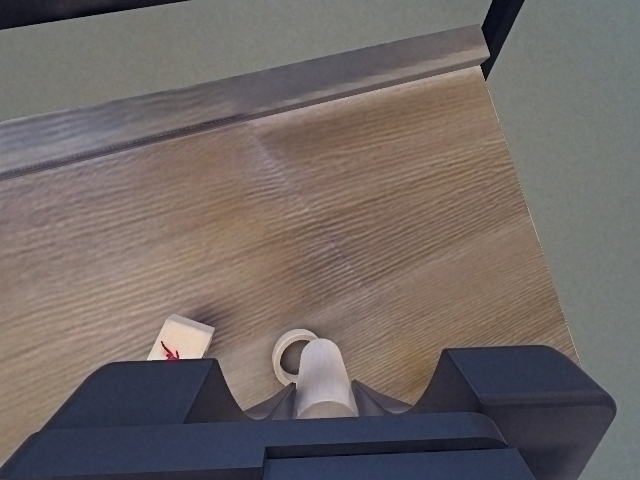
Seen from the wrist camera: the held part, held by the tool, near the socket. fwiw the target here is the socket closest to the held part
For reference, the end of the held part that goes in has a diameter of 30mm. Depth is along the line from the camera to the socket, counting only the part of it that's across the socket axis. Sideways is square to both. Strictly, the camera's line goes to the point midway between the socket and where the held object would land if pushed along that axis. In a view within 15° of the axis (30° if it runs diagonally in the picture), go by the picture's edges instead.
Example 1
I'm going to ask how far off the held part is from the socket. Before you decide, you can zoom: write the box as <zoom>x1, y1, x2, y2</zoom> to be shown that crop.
<zoom>240, 280, 400, 440</zoom>
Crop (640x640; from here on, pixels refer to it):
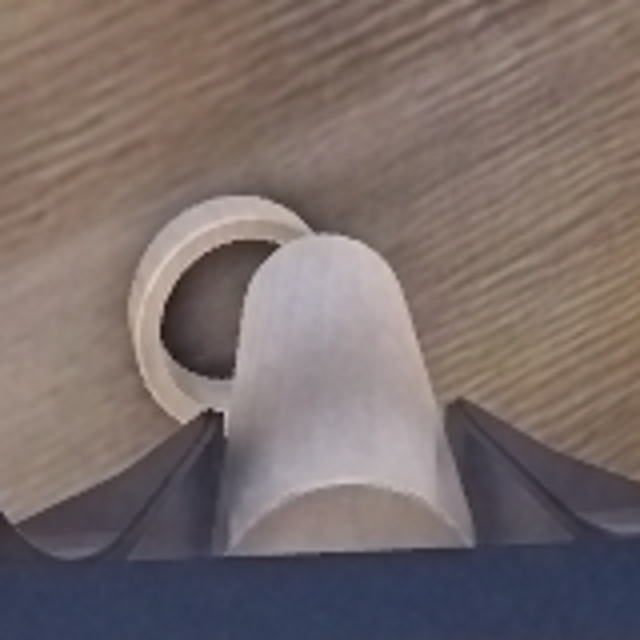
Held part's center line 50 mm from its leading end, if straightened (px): (418, 452)
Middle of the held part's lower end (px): (324, 318)
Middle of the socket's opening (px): (244, 325)

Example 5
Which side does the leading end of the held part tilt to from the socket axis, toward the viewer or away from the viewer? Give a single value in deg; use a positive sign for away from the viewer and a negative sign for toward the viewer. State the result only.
9

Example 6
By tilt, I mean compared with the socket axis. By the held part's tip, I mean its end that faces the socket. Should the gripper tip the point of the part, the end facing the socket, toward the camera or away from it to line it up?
Toward the camera
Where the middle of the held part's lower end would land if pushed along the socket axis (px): (302, 286)

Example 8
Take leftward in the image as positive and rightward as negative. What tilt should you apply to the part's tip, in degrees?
11°

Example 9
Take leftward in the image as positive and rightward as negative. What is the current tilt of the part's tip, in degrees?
-11°
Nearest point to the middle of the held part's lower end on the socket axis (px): (262, 360)

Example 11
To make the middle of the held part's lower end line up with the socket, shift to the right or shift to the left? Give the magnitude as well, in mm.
Left, 13.2 mm

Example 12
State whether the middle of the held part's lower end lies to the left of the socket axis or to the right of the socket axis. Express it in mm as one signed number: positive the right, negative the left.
13.2
